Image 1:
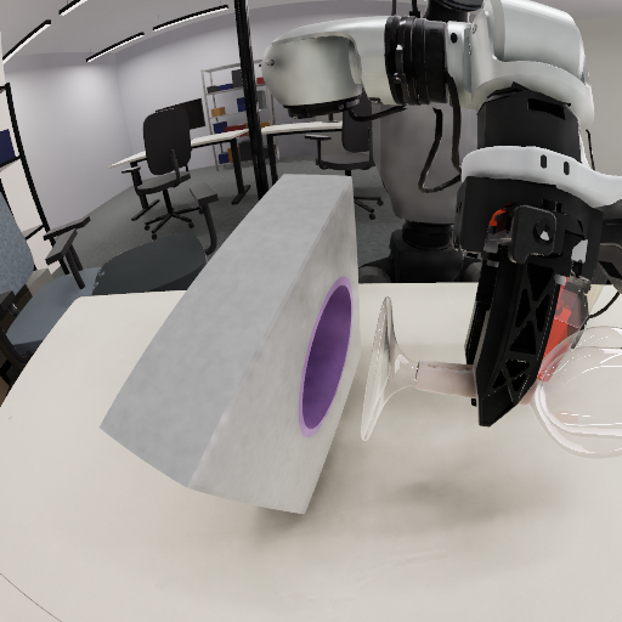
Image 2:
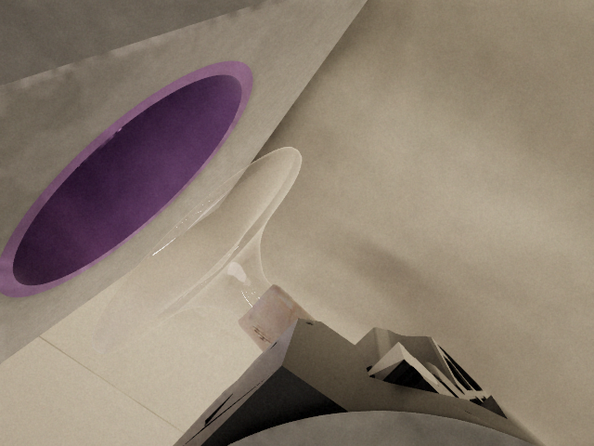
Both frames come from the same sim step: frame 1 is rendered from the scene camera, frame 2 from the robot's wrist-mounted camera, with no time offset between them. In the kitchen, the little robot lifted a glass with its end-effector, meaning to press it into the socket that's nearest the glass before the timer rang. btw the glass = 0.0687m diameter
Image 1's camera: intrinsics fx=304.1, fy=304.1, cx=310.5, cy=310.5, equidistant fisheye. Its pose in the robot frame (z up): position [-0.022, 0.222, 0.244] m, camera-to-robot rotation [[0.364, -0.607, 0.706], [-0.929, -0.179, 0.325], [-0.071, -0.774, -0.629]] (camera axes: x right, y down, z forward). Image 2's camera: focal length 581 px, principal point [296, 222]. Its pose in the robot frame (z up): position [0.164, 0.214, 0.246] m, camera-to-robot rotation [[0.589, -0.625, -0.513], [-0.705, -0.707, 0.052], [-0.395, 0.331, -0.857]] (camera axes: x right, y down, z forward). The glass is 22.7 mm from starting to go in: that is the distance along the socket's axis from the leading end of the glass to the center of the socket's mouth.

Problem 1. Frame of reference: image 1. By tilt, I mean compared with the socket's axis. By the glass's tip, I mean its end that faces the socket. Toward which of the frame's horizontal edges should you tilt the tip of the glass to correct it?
Toward the top edge
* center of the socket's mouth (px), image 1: [331, 358]
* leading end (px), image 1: [376, 368]
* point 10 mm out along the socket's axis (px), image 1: [350, 362]
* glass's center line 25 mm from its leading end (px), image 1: [428, 376]
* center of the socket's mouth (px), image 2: [138, 184]
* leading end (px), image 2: [201, 248]
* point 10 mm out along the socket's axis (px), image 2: [166, 212]
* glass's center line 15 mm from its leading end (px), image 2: [243, 290]
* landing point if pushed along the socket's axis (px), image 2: [138, 184]
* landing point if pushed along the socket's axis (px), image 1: [331, 358]
